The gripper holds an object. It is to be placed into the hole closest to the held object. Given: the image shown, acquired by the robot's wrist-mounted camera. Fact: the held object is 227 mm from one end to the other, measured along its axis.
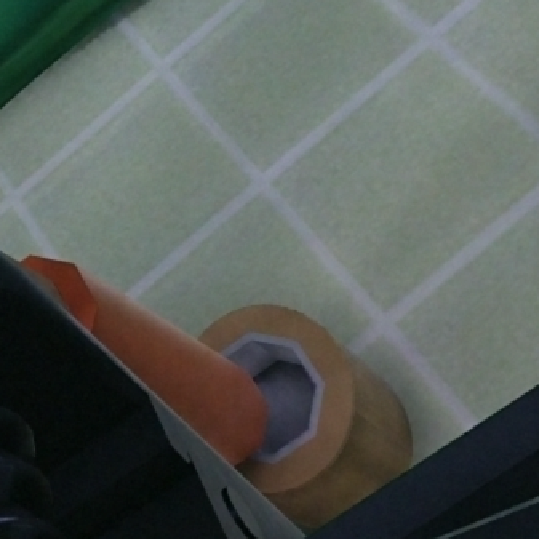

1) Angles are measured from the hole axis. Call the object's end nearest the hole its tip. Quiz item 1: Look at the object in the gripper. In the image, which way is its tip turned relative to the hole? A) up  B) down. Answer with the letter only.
A
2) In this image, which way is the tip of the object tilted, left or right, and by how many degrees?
Left, 3.1 degrees
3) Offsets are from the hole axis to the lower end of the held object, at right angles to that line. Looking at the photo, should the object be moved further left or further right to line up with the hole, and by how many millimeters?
Further right, 6.3 mm
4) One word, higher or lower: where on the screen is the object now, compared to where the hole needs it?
lower
